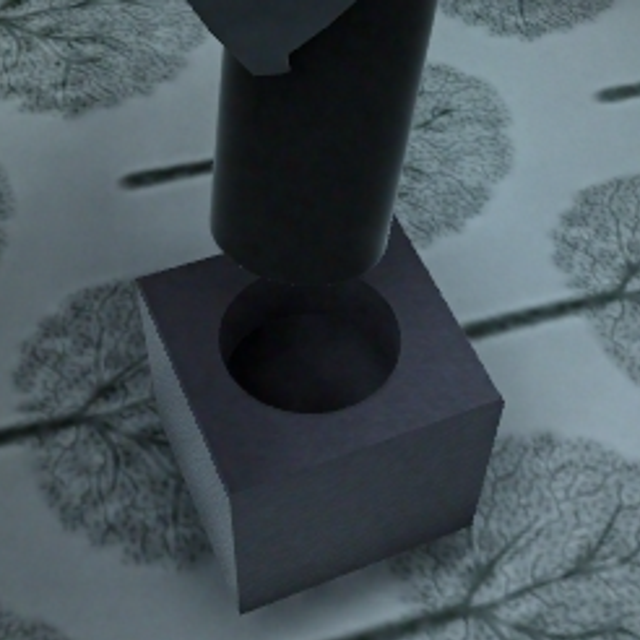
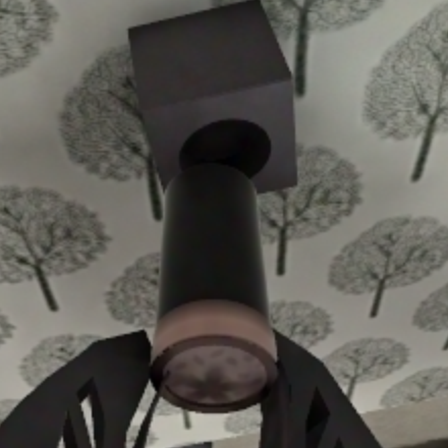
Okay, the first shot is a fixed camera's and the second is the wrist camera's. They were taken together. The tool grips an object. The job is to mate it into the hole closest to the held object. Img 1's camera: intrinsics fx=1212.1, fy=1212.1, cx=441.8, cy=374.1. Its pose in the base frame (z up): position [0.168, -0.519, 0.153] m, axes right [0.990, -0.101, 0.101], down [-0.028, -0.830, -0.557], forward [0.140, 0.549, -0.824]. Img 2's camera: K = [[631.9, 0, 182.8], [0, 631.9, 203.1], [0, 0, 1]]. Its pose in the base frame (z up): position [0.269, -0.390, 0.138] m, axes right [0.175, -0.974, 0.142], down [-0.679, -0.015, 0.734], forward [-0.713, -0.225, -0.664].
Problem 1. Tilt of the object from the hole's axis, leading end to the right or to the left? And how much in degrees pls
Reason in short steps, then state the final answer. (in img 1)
Leading end at (298, 227)
20 mm back along its center line: (321, 76)
If it were straight, that would be at (299, 97)
The difference has a component of 21.4 px to the right
At about 9.86 px/mm, that's 21.4 / 9.86 = 2.2 mm
Its rear end leans asin(2.2 / 20) = 6° that way, so its leading end points to the left
=> left, 6 degrees
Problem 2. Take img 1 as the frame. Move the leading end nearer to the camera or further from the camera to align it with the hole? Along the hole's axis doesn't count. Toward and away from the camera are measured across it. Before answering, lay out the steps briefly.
Img 1: leading end at (298, 227), hole at (310, 337)
Img 2: leading end at (210, 200), hole at (225, 155)
Let g be the gap along the axis, d the offset away from img 1's camera, and s the offset to the right in img 1
s ≈ -1.5 mm
In img 1 it looks 12.5 mm out along the axis: 0.58 g + 0.81 d + 0.01 s = 12.5
In img 2 it looks 8.8 mm out along the axis: 0.71 g - 0.32 d - 0.63 s = 8.8
Solving: g = 13.6 mm, d = 5.7 mm
=> nearer
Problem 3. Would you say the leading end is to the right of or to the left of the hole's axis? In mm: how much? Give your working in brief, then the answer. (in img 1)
Leading end at (298, 227), hole at (310, 337)
Gap along the axis ≈ 13.6 mm
Pushed straight in, it lands at (298, 299)
Its miss has a component of 12.5 px to the left
Scale that way ≈ 8.21 px/mm
Offset = 12.5 / 8.21 = 1.5 mm
=> left, 1.5 mm
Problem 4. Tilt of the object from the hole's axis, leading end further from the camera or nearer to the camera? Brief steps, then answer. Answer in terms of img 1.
Leading end at (298, 227)
20 mm back along its center line: (321, 76)
If it were straight, that would be at (299, 97)
The difference has a component of 25.8 px further from the camera
At about 6.84 px/mm, that's 25.8 / 6.84 = 3.8 mm
Its rear end leans asin(3.8 / 20) = 11° that way, so its leading end points nearer to the camera
=> nearer
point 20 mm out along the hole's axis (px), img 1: (312, 228)
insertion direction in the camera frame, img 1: [-0.10, 0.56, 0.82]
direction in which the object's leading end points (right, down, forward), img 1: [-0.20, 0.70, 0.69]
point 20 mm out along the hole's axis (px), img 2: (242, 219)
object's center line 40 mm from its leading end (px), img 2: (213, 348)
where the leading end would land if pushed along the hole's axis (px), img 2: (200, 158)
